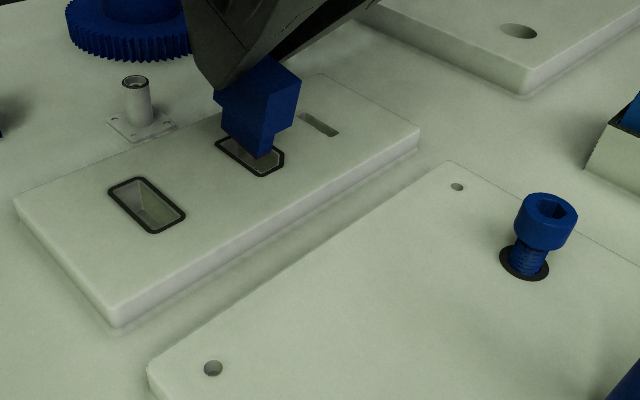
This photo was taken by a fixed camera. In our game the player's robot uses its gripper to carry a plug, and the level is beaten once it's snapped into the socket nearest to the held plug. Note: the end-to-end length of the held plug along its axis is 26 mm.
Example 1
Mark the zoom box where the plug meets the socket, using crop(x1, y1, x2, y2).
crop(110, 60, 300, 250)
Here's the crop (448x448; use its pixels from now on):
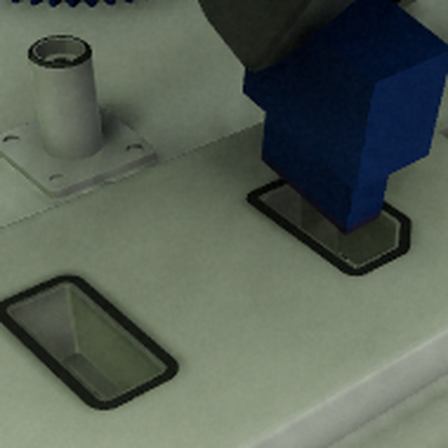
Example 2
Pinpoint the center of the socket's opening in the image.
(334, 216)
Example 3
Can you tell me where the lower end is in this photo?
(325, 185)
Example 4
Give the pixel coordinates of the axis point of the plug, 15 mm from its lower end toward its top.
(340, 92)
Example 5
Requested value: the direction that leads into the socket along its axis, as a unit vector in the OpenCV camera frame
[-0.09, 0.75, 0.65]
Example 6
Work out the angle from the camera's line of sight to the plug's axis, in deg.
48
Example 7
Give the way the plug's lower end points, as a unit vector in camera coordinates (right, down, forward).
[-0.21, 0.65, 0.73]
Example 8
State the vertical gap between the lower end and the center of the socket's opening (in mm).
4.0
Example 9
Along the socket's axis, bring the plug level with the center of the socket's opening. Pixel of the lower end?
(325, 210)
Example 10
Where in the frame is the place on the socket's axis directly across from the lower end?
(335, 190)
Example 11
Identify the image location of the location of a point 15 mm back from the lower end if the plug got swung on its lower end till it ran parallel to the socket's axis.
(326, 82)
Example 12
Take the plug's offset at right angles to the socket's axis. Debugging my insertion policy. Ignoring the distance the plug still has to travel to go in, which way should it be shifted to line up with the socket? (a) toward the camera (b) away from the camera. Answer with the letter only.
a
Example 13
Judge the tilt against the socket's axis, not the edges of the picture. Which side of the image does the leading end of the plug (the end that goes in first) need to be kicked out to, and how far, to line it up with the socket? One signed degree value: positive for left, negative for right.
-6°
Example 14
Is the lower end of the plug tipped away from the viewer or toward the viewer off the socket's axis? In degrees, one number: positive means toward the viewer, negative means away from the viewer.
-8
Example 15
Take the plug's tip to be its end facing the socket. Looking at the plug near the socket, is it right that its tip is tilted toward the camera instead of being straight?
No
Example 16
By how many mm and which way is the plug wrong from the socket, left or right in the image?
1.2 mm left
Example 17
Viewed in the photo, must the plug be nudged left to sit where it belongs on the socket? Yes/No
No
